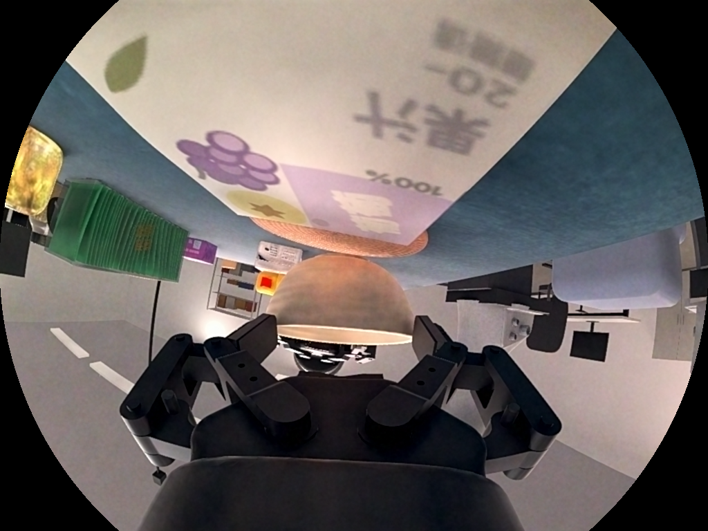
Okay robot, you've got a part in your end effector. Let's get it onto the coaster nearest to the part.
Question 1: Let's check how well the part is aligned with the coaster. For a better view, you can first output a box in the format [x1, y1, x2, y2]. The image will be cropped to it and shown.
[160, 60, 520, 420]
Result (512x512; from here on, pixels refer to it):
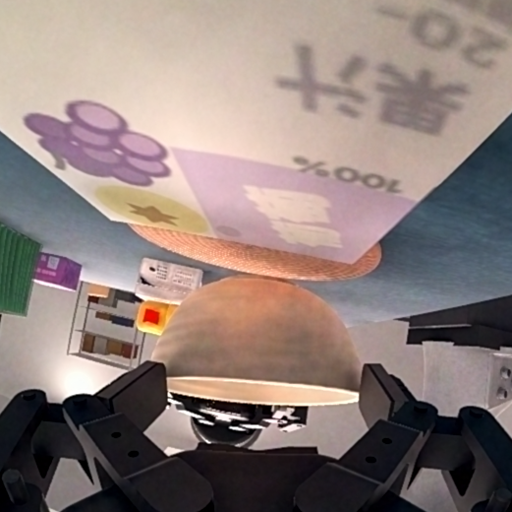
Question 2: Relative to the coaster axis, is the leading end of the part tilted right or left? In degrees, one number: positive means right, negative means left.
-5
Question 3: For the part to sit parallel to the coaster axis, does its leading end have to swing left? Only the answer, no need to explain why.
No
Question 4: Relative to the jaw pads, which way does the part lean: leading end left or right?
Right
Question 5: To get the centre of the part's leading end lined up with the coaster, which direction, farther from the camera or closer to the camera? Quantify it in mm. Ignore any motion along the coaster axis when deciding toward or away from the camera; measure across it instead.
Can't tell exactly from this view: probably between 5.0 mm closer and 5.0 mm farther. A closer look or another angle would help.
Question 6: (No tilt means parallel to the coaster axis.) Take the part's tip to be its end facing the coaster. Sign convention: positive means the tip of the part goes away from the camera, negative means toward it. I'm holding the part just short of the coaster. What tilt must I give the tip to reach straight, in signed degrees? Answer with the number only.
-15
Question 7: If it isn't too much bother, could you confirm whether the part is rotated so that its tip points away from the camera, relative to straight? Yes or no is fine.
Yes
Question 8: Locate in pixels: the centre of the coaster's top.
x=246, y=247
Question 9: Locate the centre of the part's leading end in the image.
x=259, y=293
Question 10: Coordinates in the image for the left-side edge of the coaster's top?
x=125, y=225
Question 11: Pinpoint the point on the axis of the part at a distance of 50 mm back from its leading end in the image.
x=251, y=381
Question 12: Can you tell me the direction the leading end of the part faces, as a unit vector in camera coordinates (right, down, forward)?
[0.07, -0.92, 0.39]
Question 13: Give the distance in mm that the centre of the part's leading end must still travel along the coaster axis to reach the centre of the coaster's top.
25.8 mm
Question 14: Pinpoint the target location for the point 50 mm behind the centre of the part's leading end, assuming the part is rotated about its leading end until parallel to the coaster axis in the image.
x=243, y=380
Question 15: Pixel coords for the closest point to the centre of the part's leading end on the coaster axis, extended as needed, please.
x=237, y=290
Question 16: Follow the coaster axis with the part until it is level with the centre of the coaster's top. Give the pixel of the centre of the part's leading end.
x=267, y=250
